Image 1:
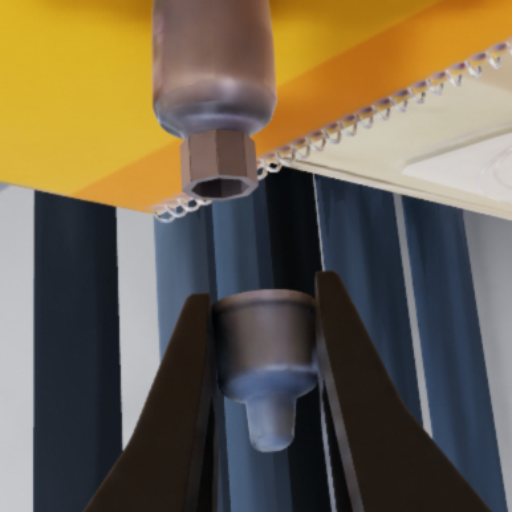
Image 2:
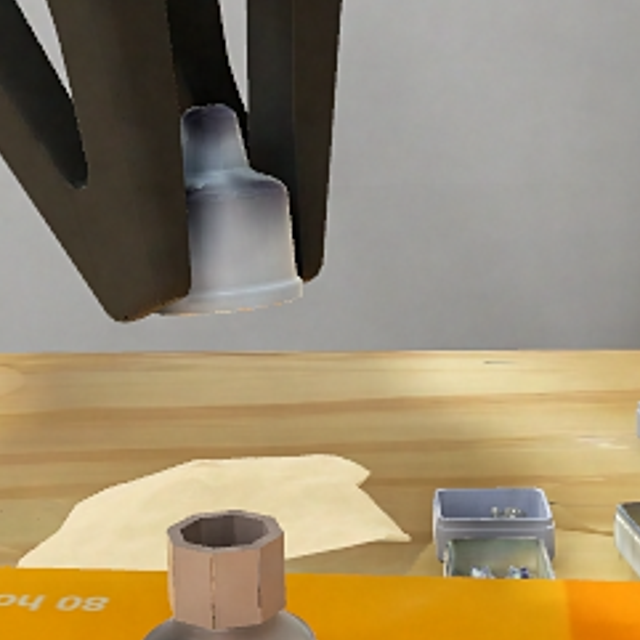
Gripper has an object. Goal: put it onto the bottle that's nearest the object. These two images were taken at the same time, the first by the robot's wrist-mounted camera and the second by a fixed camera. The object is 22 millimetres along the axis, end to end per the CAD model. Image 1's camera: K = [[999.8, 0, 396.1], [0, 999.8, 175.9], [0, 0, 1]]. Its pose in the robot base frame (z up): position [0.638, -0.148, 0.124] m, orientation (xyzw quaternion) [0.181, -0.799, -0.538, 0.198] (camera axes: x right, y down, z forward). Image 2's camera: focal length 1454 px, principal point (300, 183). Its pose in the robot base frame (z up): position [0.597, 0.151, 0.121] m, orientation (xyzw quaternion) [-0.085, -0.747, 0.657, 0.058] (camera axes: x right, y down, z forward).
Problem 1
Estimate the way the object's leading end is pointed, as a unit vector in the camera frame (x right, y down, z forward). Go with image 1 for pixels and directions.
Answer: [-0.13, -0.88, 0.46]
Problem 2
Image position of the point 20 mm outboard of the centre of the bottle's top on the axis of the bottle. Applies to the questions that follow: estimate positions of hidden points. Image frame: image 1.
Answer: (227, 302)
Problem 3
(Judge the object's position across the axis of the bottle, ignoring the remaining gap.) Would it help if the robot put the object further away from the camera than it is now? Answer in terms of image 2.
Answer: No
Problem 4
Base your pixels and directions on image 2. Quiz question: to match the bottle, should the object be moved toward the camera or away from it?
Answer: Toward it
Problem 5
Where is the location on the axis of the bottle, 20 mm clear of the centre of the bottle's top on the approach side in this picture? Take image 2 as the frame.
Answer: (218, 349)
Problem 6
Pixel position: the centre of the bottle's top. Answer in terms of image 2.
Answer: (224, 530)
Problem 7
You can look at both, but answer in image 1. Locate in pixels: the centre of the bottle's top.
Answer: (220, 188)
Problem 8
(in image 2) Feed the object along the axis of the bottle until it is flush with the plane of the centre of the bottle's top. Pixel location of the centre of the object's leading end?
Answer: (234, 502)
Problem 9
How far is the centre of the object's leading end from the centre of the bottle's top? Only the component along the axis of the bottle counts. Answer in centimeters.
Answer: 2.30 cm
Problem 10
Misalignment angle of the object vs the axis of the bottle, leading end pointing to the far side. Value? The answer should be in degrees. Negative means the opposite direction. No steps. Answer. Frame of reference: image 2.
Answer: -6
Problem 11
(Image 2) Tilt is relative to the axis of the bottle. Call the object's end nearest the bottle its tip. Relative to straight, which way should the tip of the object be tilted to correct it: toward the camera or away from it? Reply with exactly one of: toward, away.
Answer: away
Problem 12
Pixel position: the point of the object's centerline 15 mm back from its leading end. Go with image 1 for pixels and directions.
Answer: (269, 401)
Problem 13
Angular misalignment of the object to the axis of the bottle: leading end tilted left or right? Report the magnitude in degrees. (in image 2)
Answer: 4° right
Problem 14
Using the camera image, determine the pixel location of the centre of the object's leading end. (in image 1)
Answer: (262, 308)
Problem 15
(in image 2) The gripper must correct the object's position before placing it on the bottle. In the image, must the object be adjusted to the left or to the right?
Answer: To the left
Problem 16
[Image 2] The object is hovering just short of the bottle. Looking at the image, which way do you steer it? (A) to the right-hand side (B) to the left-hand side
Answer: B
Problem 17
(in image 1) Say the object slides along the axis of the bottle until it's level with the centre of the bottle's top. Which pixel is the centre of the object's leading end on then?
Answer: (252, 172)
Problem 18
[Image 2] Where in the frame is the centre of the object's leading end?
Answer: (228, 304)
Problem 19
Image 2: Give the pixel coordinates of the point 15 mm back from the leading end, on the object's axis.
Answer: (213, 170)
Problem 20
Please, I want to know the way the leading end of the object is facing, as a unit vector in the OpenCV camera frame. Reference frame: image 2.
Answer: [0.11, 0.99, 0.03]
